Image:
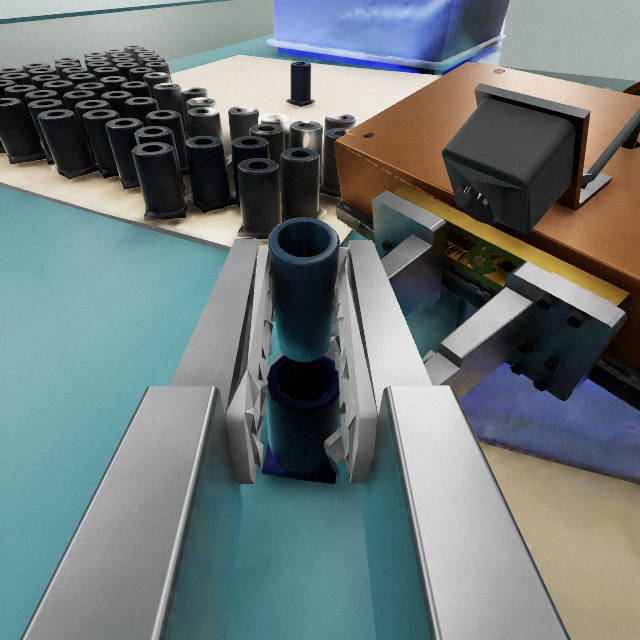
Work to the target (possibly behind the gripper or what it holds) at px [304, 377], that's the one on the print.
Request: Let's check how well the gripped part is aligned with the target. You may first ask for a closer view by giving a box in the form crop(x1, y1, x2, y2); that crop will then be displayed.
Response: crop(160, 190, 510, 540)
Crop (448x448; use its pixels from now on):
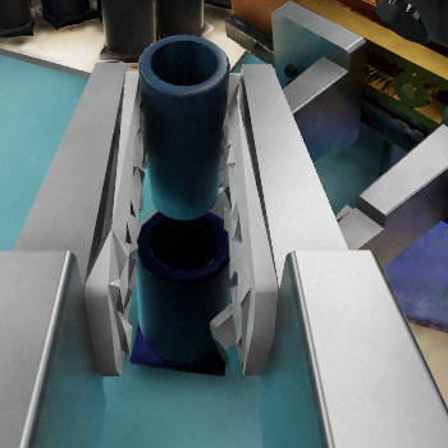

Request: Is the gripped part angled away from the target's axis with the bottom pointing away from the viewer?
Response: yes

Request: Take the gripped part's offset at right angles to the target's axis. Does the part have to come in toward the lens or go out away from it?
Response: in

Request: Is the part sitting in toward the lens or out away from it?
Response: out

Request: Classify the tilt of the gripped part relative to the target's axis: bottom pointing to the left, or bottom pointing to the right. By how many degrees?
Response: 0°
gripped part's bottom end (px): (184, 192)
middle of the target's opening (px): (185, 239)
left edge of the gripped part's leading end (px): (150, 192)
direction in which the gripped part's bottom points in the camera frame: [-0.03, 0.61, 0.79]
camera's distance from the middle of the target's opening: 9.7 cm
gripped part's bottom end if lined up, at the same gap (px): (186, 208)
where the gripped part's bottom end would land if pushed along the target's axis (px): (184, 223)
